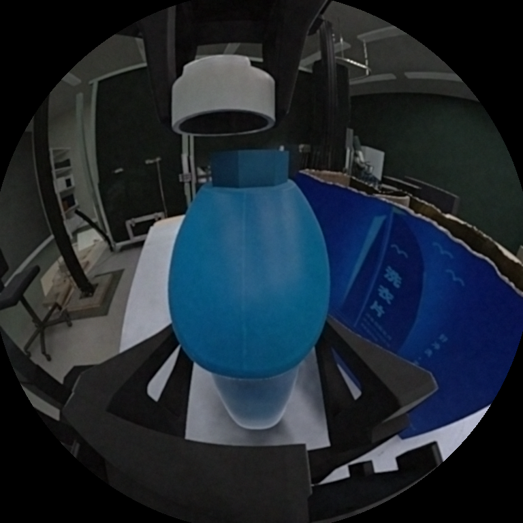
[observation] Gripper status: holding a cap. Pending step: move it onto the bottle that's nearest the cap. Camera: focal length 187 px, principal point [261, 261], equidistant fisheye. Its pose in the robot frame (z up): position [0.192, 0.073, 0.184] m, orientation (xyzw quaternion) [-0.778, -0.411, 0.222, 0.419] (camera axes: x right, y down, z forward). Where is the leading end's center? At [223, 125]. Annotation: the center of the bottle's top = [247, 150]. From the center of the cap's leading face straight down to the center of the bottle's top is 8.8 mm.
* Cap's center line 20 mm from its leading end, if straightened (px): [223, 71]
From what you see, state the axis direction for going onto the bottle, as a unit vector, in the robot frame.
[0.00, 0.00, -1.00]
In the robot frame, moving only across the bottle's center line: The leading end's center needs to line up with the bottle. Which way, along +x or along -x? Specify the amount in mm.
+x, 1.3 mm
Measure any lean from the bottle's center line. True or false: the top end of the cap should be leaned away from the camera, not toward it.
False
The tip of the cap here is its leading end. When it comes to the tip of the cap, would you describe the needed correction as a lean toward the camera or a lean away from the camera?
Away
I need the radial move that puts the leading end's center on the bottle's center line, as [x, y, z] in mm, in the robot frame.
[1.3, 7.7, 0.0]
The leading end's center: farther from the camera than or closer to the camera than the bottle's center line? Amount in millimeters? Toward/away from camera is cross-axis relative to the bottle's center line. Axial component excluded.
Can't tell exactly from this view: somewhere between 17.0 mm closer and 7.0 mm farther. A closer look or another angle would help.
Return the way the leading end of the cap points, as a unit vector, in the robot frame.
[0.09, -0.05, -0.99]
